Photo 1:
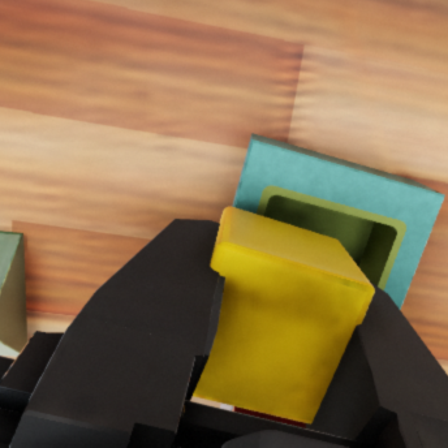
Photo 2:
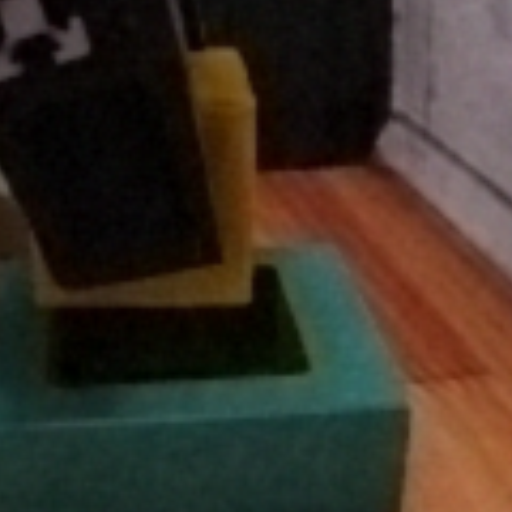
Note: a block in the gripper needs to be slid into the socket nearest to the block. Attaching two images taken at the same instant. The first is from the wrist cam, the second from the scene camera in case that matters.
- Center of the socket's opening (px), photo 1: [315, 273]
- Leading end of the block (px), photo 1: [264, 278]
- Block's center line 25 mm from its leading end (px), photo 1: [271, 329]
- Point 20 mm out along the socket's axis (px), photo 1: [329, 312]
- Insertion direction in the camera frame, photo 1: [-0.07, -0.26, 0.96]
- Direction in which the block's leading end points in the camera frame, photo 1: [-0.09, -0.23, 0.97]
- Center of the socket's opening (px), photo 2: [171, 320]
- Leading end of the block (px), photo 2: [143, 265]
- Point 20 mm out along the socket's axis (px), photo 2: [165, 183]
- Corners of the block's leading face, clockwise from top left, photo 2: [51, 227], [237, 226], [252, 309], [34, 311]
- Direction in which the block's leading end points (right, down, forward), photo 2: [0.06, 0.86, 0.51]
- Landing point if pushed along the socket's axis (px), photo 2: [144, 283]
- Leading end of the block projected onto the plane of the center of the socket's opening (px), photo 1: [264, 273]
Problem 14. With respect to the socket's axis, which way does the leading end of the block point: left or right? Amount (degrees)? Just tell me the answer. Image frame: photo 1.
Left, 1 degree
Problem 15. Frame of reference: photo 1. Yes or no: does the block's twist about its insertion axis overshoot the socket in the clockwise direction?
Yes
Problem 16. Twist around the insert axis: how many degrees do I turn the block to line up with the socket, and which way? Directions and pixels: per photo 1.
3°, counterclockwise
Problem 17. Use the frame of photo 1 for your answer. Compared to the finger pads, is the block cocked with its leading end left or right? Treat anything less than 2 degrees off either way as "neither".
neither
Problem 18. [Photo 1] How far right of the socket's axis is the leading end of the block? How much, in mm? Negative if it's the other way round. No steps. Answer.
-12
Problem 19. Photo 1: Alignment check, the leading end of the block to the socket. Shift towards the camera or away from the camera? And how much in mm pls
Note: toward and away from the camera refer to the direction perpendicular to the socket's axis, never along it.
Away, 3 mm
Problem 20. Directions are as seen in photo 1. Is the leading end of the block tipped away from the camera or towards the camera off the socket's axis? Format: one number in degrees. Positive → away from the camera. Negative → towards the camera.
1
